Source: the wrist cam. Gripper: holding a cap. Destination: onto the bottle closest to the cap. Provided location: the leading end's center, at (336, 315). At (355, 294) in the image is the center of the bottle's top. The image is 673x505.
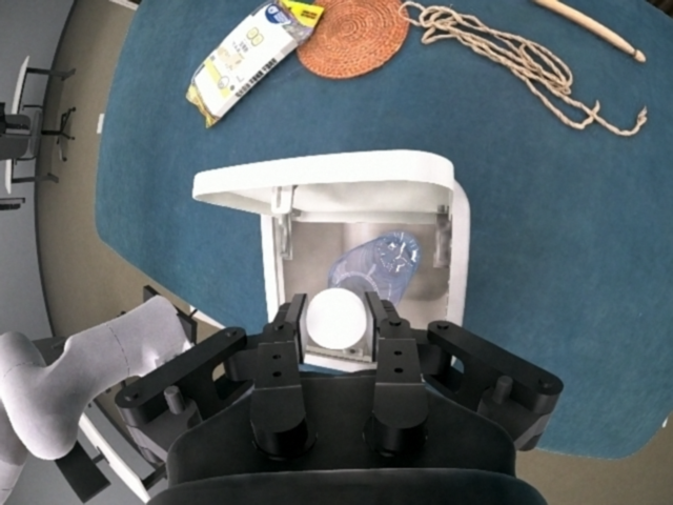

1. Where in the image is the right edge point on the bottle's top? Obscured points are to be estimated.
(379, 297)
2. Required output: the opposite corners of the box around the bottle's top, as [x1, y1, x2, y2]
[333, 271, 378, 316]
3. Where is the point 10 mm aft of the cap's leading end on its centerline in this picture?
(336, 323)
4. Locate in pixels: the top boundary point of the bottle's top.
(356, 271)
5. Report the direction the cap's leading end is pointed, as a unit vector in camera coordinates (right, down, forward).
[-0.01, -0.21, 0.98]
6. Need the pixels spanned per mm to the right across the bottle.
1.5
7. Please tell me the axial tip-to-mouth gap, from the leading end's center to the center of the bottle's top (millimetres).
35 mm
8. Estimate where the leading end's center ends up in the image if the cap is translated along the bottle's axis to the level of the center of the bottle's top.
(356, 295)
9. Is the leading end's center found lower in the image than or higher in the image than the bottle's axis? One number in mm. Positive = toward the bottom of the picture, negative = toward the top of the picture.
+1
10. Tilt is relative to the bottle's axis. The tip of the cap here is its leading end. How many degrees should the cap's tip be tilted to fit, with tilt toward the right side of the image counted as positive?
22.3°
